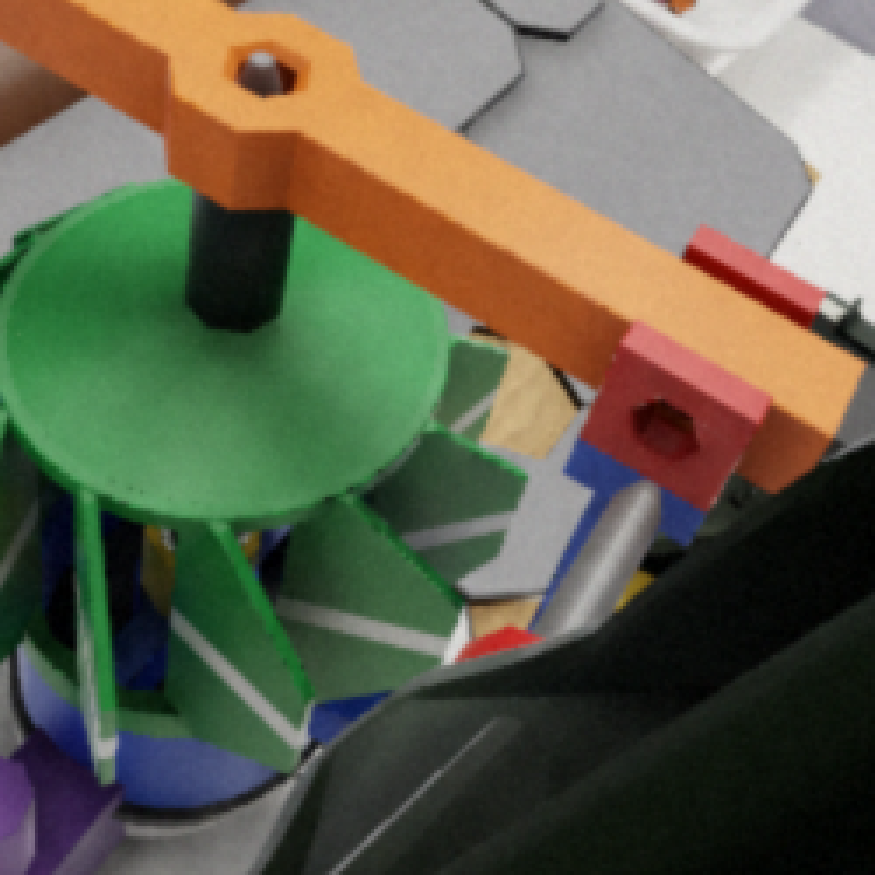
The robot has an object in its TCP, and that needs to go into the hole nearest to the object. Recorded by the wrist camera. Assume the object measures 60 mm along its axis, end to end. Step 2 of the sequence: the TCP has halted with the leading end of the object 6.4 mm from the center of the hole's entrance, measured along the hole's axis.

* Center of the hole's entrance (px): (664, 430)
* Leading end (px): (648, 491)
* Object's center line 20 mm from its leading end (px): (582, 605)
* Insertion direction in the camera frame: [0.43, -0.50, 0.75]
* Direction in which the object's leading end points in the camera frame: [0.36, -0.36, 0.86]
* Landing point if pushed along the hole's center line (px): (669, 453)
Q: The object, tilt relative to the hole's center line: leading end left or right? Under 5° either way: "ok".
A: ok
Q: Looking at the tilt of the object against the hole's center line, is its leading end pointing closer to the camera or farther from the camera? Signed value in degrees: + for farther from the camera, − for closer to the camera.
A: +11
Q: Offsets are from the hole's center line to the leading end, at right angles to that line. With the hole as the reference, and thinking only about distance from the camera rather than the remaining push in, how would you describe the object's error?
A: Further from the camera than the target
